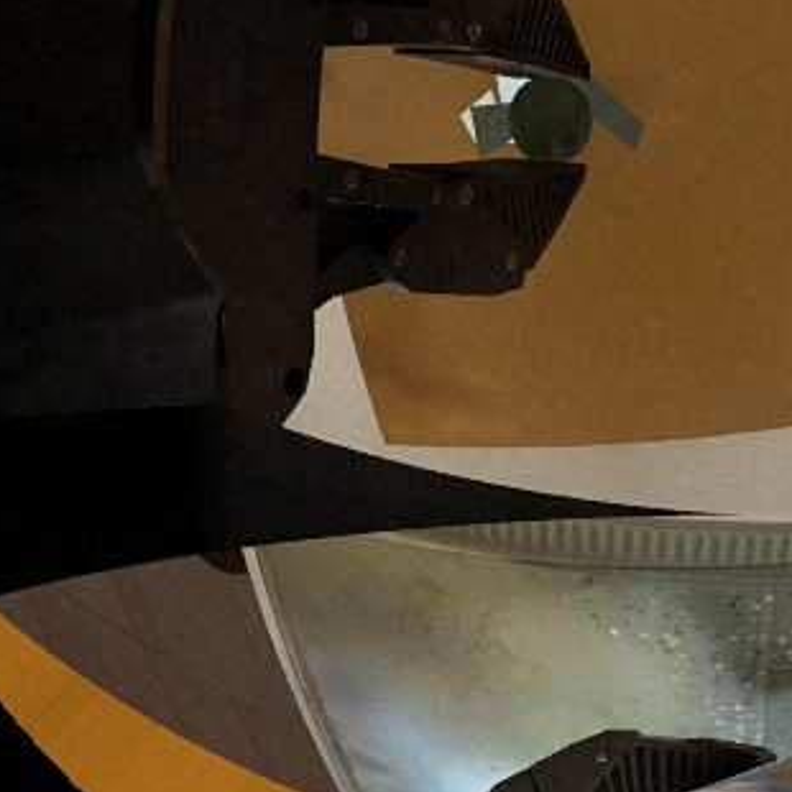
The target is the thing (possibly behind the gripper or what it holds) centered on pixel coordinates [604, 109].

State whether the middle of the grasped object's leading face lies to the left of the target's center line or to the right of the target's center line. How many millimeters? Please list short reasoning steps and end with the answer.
Leading end at [554, 118], target at [604, 109]
Gap along the axis ≈ 7.8 mm
Pushed straight on, it lands at [560, 118]
Its miss has a component of 44.3 px to the left
Scale that way ≈ 3.09 px/mm
Offset = 44.3 / 3.09 = 14.3 mm
Answer: left, 14.3 mm
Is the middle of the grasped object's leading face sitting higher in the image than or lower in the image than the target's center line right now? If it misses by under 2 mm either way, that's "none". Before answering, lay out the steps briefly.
Leading end at [554, 118], target at [604, 109]
Gap along the axis ≈ 7.8 mm
Pushed straight on, it lands at [560, 118]
Its miss has a component of 9.2 px toward the bottom of the picture
Scale that way ≈ 3.2 px/mm
Offset = 9.2 / 3.2 = 2.9 mm
Answer: lower
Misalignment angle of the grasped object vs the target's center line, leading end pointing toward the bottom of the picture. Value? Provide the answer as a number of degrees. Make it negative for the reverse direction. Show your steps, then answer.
Leading end at [554, 118]
10 mm back along its center line: [538, 121]
If it were straight, that would be at [546, 120]
The difference has a component of 2.1 px toward the bottom of the picture
At about 3.45 px/mm, that's 2.1 / 3.45 = 0.6 mm
Its back end leans asin(0.6 / 10) = 3° that way, so its leading end points toward the top of the picture
Answer: -3
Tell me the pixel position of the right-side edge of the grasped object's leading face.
[592, 120]
